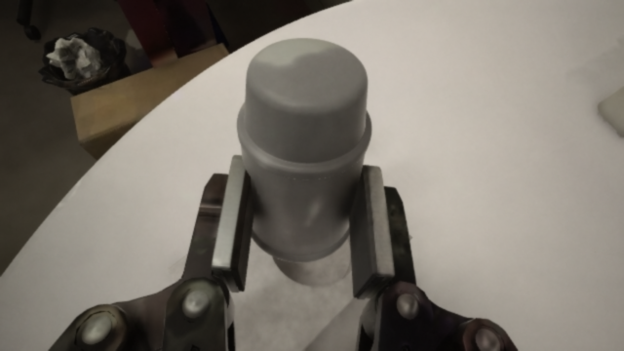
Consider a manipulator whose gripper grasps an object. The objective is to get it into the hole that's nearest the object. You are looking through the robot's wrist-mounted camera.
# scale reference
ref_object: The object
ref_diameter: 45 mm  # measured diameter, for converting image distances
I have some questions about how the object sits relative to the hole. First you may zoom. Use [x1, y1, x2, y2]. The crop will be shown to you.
[120, 11, 460, 351]
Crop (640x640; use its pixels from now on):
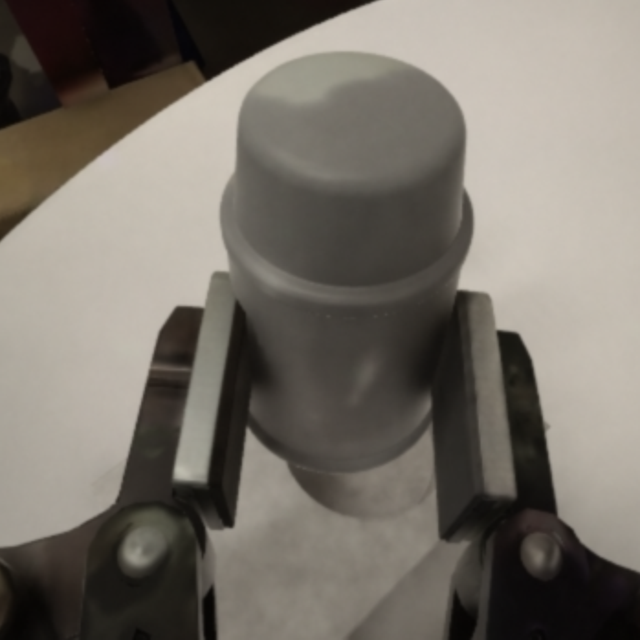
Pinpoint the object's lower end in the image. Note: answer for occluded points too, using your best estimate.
x=338, y=377
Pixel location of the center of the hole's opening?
x=368, y=425
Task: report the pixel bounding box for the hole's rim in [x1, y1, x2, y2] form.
[279, 343, 456, 518]
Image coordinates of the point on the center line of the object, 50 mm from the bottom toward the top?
x=352, y=213
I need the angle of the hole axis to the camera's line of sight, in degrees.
15°
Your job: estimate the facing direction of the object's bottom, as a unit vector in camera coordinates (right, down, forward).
[-0.07, 0.59, 0.81]
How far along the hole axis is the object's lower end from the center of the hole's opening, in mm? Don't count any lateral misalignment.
Hard to tell from nearly end-on: probably 25 to 43 mm. A look from the side would settle it.
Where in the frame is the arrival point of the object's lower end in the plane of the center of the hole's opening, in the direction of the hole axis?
x=335, y=422
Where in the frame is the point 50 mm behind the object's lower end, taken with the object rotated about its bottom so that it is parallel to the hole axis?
x=346, y=262
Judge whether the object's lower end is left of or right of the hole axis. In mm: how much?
Left, 9.4 mm
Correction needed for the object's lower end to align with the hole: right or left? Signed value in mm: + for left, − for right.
-9.4
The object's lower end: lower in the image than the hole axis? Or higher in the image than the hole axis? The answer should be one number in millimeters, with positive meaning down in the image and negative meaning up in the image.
-0.6
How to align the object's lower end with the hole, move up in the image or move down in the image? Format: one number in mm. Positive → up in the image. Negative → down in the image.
-0.6
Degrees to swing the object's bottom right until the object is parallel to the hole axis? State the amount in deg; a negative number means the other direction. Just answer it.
1
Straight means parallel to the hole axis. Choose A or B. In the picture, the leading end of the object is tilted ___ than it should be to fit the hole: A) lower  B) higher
A
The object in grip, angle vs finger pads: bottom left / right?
Right
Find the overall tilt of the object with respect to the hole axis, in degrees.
10°
